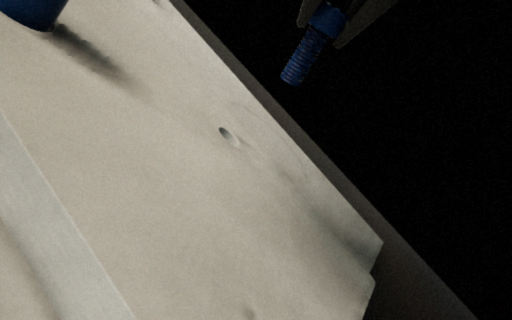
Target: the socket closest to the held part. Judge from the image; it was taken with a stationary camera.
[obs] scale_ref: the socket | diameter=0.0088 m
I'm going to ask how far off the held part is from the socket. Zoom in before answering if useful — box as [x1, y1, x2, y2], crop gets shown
[200, 0, 410, 210]
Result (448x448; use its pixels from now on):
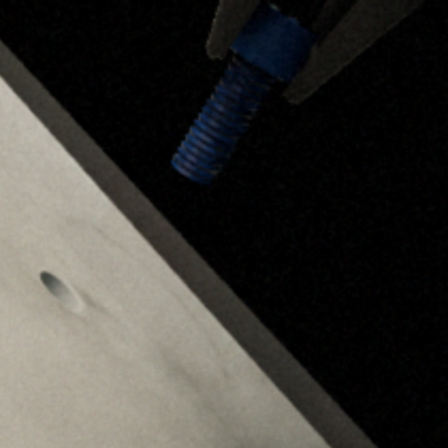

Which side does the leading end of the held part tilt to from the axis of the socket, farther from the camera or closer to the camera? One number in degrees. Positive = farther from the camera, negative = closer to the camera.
6

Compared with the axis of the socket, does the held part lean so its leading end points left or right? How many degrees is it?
12 deg right

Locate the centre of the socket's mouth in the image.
[60, 289]

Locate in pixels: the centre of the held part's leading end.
[191, 172]

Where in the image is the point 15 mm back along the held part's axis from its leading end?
[241, 91]

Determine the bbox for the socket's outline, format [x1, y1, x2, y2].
[40, 271, 79, 308]

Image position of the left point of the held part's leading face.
[170, 159]

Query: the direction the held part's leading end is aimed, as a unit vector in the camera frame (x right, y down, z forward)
[-0.49, 0.76, 0.43]

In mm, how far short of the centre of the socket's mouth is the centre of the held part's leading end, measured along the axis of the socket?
30.1 mm

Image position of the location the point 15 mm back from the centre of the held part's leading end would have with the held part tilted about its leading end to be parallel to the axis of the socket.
[256, 103]

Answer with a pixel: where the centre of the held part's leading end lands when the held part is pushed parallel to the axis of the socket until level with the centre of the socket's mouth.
[72, 298]
